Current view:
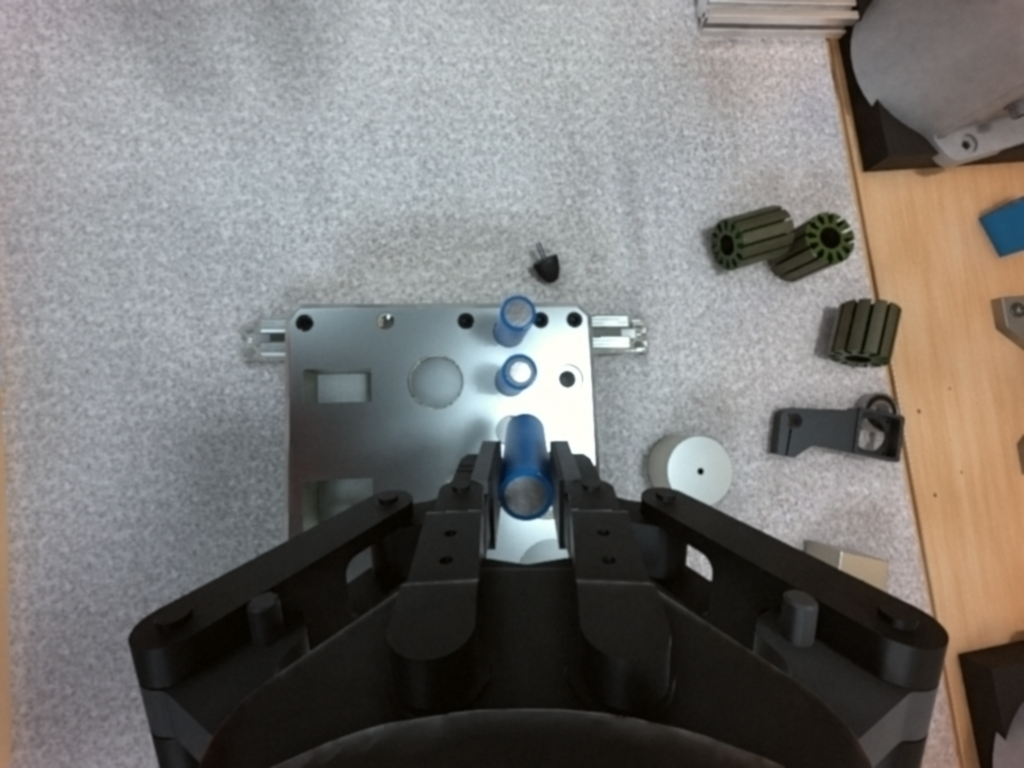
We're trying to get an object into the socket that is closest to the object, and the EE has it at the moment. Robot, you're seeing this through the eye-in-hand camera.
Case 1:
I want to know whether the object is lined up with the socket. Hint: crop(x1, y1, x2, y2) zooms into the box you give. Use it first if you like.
crop(480, 370, 620, 510)
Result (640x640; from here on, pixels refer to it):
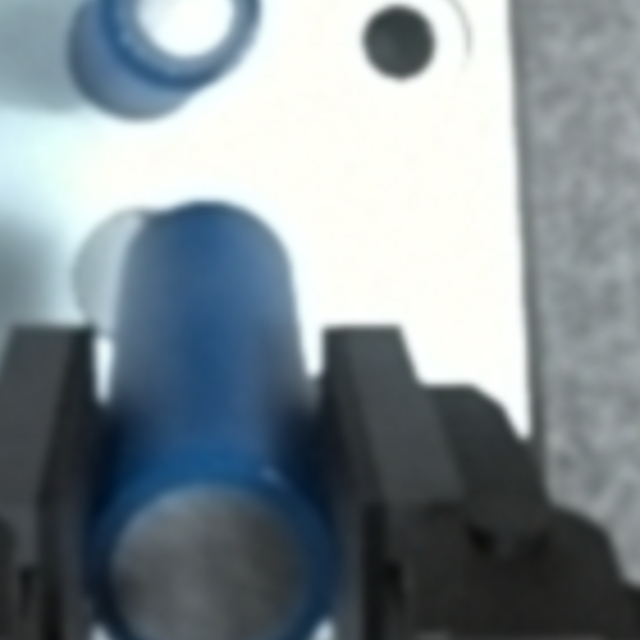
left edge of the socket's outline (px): (76, 278)
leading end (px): (208, 279)
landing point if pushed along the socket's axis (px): (147, 272)
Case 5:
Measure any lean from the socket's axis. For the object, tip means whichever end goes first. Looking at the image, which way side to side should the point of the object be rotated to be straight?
Left
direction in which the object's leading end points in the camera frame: [0.03, -0.22, 0.97]
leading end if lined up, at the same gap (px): (210, 287)
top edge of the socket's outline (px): (148, 206)
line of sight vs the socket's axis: 6 degrees
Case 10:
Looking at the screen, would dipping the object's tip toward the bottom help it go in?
Yes
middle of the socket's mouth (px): (148, 278)
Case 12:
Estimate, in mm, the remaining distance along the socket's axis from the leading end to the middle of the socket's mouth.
Unclear when looking along the axis: probably 46 to 73 mm. A look from the side would settle it.
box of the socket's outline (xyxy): [78, 208, 218, 349]
